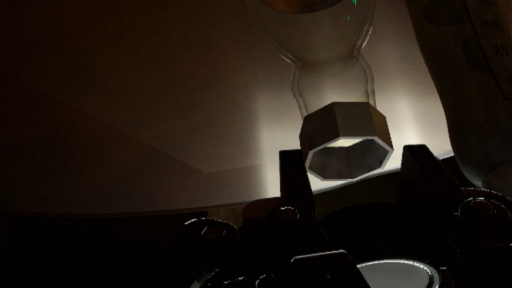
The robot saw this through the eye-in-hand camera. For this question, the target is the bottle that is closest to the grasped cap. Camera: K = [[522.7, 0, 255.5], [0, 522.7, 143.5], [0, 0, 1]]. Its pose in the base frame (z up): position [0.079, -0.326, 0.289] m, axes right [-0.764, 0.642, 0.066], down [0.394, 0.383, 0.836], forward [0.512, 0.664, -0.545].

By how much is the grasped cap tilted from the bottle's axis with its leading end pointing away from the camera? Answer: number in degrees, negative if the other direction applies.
8
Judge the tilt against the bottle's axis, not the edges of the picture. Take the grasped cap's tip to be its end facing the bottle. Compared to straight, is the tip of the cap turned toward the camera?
No
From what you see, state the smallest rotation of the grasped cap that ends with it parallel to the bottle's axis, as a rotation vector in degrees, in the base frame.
[-7, 5, 0]
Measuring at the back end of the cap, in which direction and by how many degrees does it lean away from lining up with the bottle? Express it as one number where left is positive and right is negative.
-2°
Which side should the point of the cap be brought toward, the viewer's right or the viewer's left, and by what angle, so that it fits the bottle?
The viewer's right, 2°
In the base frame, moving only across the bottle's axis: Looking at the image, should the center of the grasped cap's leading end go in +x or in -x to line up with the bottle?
+x
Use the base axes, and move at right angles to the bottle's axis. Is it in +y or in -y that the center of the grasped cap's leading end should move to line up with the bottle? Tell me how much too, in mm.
+y, 6.4 mm
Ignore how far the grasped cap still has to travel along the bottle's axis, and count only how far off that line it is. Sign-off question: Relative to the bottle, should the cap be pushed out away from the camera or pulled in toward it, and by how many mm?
Out away from the camera, 7.3 mm
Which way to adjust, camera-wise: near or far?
Far.
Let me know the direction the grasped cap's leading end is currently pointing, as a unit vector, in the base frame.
[0.09, 0.12, -0.99]
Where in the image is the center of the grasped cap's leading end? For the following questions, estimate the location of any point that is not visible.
(363, 235)
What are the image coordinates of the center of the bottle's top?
(348, 160)
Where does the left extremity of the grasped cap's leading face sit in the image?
(303, 246)
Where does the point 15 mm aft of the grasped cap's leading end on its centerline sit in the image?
(373, 283)
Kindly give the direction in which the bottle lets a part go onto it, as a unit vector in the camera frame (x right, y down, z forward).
[-0.07, -0.84, 0.55]
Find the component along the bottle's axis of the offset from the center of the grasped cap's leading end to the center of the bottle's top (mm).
29.8 mm
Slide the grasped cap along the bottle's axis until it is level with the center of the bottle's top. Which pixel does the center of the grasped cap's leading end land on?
(346, 148)
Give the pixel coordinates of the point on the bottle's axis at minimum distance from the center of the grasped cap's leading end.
(364, 244)
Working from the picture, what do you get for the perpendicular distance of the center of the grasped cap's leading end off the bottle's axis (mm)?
7.3 mm
